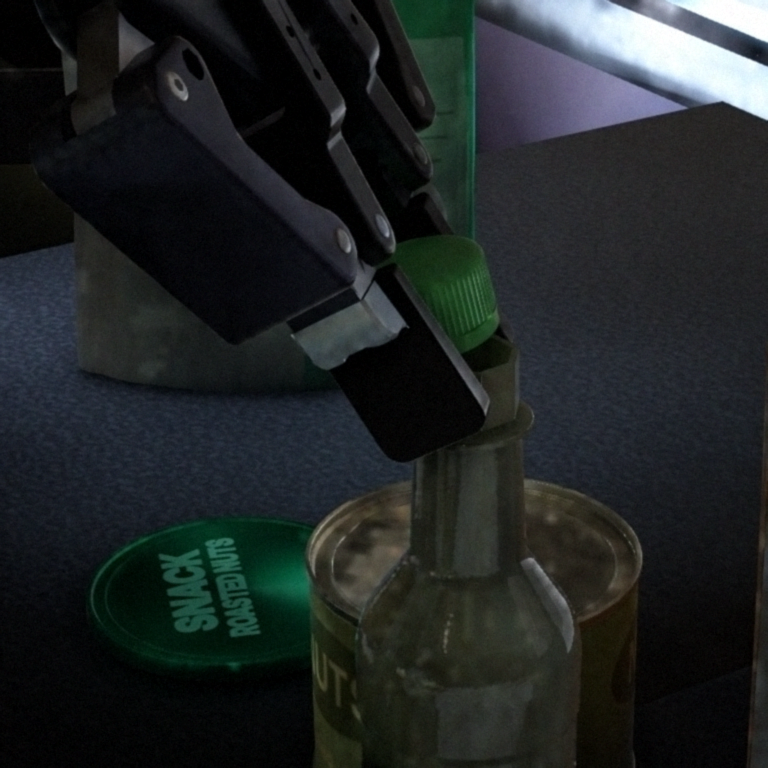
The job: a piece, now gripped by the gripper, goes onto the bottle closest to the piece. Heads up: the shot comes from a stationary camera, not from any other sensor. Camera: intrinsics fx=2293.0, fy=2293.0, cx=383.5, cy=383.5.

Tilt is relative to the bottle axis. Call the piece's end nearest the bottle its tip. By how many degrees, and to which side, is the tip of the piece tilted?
12° to the right
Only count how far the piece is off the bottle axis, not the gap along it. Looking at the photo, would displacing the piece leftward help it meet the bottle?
No
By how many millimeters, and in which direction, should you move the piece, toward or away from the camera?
2 mm toward the camera
